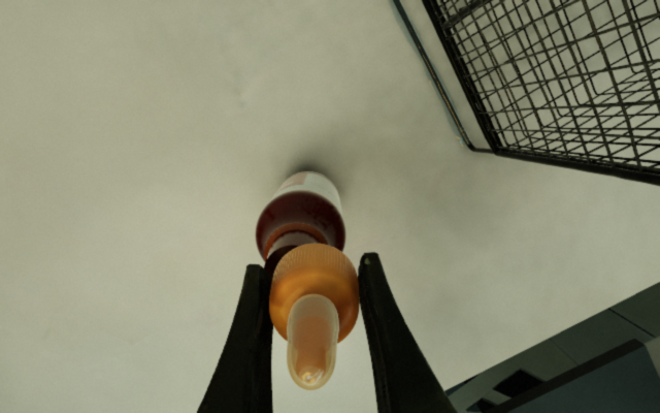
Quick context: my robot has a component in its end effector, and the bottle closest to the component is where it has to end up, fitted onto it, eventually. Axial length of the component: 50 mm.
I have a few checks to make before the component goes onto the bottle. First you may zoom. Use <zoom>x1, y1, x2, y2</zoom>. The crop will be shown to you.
<zoom>220, 213, 420, 413</zoom>
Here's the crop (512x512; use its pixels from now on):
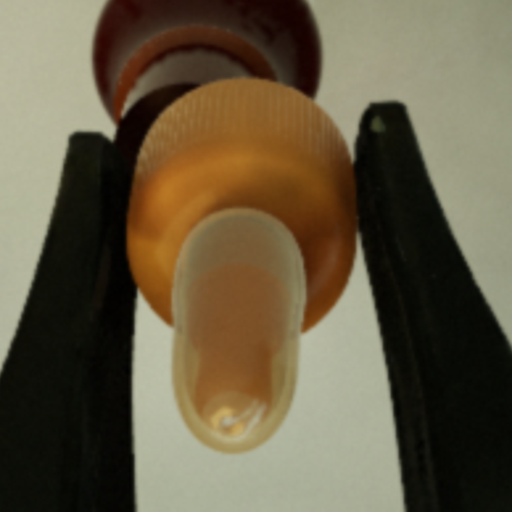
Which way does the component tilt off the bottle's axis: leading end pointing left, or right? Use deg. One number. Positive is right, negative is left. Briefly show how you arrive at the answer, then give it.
Leading end at (245, 178)
30 mm back along its center line: (239, 297)
If it were straight, that would be at (237, 295)
The difference has a component of 1.7 px right
At about 8.63 px/mm, that's 1.7 / 8.63 = 0.2 mm
Its rear end leans asin(0.2 / 30) = 0° that way
So: 0
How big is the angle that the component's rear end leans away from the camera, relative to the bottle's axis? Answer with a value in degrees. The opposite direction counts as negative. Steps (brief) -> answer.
Leading end at (245, 178)
30 mm back along its center line: (239, 297)
If it were straight, that would be at (237, 295)
The difference has a component of 2.1 px away from the camera
At about 7.71 px/mm, that's 2.1 / 7.71 = 0.3 mm
Its rear end leans asin(0.3 / 30) = 1° that way, so its leading end points toward the camera
So: +1
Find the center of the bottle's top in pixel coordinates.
(189, 155)
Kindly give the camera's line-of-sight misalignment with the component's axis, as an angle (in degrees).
27°
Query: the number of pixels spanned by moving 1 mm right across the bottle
6.3
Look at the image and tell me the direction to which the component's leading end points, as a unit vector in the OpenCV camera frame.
[-0.02, -0.23, 0.97]
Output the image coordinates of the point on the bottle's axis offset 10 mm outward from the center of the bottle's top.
(183, 184)
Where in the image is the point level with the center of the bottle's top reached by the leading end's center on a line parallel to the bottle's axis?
(246, 158)
